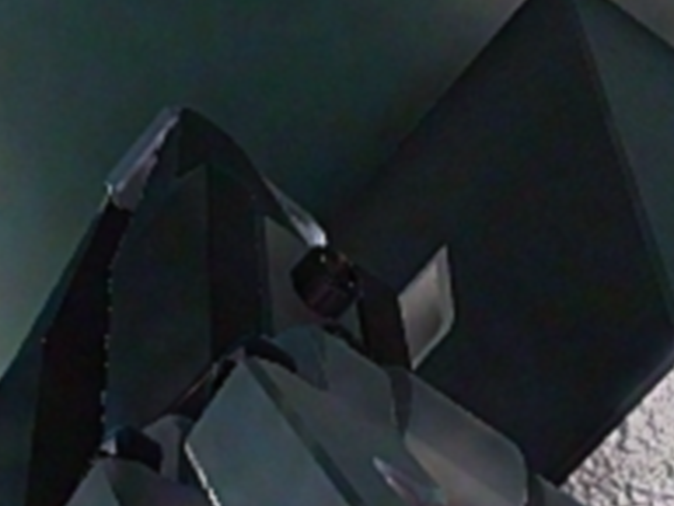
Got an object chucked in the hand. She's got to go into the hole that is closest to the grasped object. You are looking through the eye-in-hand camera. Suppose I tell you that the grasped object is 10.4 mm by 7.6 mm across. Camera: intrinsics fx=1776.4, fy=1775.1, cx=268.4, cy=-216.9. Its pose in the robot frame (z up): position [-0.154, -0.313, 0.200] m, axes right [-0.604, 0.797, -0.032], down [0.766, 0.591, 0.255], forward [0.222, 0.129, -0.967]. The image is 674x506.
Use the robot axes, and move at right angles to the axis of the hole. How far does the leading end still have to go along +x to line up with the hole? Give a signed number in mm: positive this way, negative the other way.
1
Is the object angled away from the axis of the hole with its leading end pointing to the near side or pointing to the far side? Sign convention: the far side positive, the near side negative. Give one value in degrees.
-1
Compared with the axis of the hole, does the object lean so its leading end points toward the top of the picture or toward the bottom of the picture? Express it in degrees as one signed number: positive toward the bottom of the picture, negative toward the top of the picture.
4
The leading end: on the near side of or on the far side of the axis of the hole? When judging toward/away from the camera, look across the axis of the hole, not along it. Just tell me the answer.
near side
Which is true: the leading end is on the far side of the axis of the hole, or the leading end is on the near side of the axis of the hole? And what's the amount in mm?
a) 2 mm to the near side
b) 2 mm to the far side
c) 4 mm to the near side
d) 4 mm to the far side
a
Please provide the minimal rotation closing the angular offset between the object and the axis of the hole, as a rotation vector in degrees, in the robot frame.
[-2, 0, 3]
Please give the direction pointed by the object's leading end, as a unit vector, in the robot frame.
[0.06, 1.00, 0.04]
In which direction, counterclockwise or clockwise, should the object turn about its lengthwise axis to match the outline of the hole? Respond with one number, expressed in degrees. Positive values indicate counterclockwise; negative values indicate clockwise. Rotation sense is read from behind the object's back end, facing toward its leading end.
-19
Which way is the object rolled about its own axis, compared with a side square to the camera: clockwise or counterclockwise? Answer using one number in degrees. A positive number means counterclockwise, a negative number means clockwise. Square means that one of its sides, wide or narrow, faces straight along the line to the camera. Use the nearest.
-6
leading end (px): (290, 271)
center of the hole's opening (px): (392, 345)
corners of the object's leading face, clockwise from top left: (317, 220), (330, 239), (262, 324), (251, 302)
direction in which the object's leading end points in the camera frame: [0.76, 0.64, 0.10]
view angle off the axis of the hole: 69 degrees
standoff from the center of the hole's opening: 14 mm
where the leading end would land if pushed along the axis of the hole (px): (399, 347)
